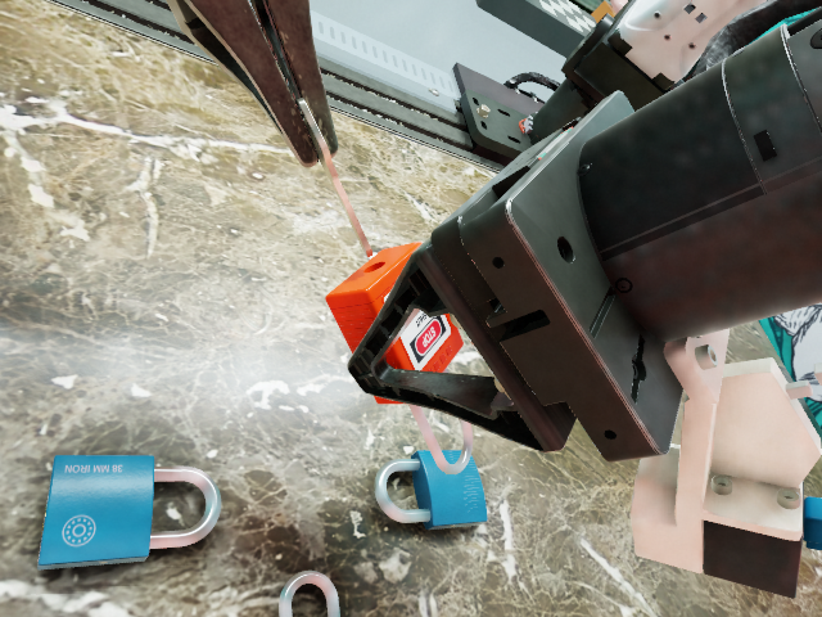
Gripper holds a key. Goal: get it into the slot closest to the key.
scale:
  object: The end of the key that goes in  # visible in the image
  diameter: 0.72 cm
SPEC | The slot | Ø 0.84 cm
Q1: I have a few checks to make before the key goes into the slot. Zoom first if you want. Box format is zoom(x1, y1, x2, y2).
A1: zoom(280, 170, 410, 300)
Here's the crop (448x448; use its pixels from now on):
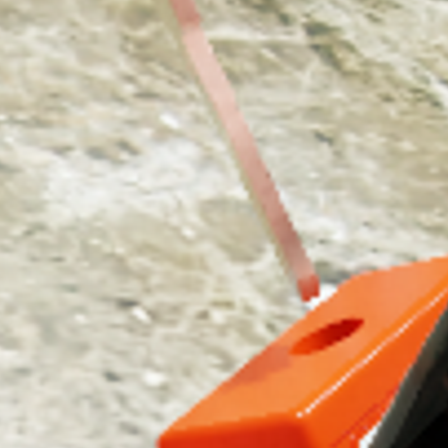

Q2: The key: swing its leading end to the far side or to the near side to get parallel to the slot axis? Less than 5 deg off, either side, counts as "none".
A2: none

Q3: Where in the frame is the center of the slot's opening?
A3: (326, 336)

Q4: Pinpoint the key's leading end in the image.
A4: (311, 297)

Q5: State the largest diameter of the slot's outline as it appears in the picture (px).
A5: 81 px

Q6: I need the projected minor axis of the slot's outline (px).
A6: 21 px

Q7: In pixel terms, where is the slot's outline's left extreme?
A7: (288, 353)

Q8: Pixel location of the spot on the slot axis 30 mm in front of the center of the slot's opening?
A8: (201, 63)

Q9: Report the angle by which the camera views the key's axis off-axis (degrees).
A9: 78.5 deg

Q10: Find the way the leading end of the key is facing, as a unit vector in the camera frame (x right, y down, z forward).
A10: [0.39, 0.87, 0.31]

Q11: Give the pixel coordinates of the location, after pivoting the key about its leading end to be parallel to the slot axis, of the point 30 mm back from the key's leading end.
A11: (184, 20)

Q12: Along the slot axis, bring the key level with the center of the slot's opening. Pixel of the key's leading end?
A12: (329, 336)
